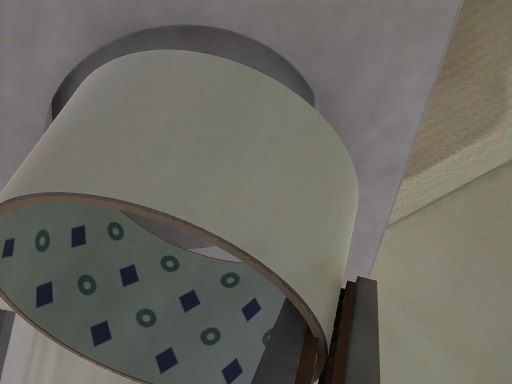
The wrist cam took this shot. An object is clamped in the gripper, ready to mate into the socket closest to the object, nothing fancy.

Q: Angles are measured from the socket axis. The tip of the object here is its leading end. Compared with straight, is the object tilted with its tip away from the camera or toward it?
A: It's tilted with its tip toward the camera.

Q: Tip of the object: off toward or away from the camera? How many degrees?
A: Toward, 8°

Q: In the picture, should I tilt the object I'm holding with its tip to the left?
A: Yes

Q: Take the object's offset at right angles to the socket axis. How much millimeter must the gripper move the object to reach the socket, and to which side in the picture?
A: 5.5 mm to the left

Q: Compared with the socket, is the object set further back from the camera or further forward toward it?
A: Further forward

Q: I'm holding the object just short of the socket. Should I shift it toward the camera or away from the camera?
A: I should shift it away from the camera.
